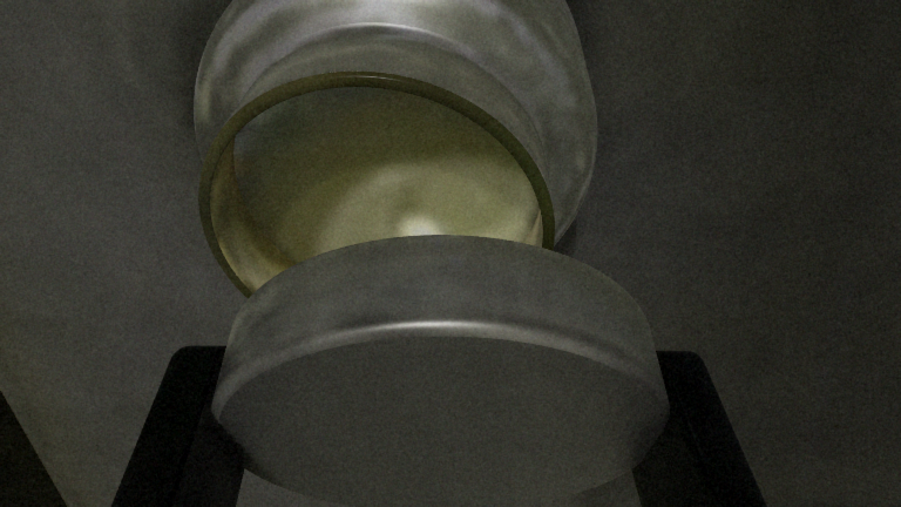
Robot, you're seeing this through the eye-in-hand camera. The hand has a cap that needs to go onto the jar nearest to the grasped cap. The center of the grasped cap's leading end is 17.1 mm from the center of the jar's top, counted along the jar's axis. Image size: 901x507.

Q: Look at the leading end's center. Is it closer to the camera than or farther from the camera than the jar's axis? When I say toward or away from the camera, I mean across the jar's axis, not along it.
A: Farther

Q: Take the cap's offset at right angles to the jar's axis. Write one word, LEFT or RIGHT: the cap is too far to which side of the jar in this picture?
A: RIGHT

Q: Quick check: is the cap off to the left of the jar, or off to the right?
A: It's off to the right.

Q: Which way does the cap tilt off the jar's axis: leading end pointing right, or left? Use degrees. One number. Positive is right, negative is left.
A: -5

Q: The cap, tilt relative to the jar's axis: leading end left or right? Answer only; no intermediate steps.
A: Left

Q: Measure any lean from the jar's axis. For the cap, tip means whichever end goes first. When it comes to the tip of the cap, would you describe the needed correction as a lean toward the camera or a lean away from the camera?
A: Away

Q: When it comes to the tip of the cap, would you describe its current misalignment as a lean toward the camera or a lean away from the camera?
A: Toward
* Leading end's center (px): (441, 367)
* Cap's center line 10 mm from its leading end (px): (441, 428)
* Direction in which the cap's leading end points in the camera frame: [-0.01, -0.77, 0.63]
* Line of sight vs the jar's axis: 41°
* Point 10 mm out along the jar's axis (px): (367, 283)
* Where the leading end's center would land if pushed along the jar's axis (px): (447, 291)
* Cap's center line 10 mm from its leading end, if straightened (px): (437, 422)
